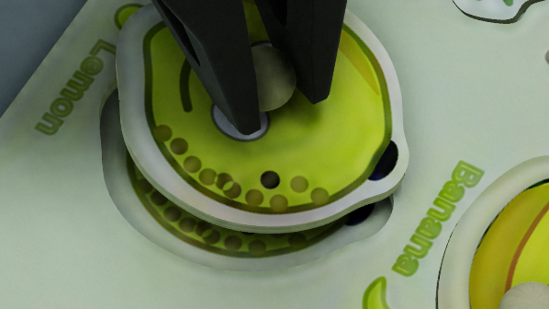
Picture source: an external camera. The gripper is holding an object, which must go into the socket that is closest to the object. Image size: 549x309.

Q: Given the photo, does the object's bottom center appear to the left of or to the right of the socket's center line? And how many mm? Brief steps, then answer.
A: Bottom at (259, 105), socket at (243, 152)
Gap along the axis ≈ 7.8 mm
Pushed straight in, it lands at (259, 128)
Its miss has a component of 15.6 px right
Scale that way ≈ 5.41 px/mm
Offset = 15.6 / 5.41 = 2.9 mm
So: Right, 2.9 mm
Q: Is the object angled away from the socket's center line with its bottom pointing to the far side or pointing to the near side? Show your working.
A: Bottom at (259, 105)
10 mm back along its center line: (262, 84)
If it were straight, that would be at (259, 75)
The difference has a component of 8.1 px to the near side
At about 4.68 px/mm, that's 8.1 / 4.68 = 1.7 mm
Its back end leans asin(1.7 / 10) = 10° that way, so its bottom points to the far side
So: Far side
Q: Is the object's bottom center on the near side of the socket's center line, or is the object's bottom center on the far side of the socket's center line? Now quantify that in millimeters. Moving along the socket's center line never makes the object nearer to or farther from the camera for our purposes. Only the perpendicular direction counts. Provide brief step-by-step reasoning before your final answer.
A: Bottom at (259, 105), socket at (243, 152)
Gap along the axis ≈ 7.8 mm
Pushed straight in, it lands at (259, 128)
Its miss has a component of 23.9 px to the far side
Scale that way ≈ 4.61 px/mm
Offset = 23.9 / 4.61 = 5.2 mm
So: Far side, 5.2 mm
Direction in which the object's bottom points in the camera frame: [-0.04, 0.35, 0.94]
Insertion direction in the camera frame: [0.01, 0.51, 0.86]
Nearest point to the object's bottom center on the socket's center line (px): (243, 130)
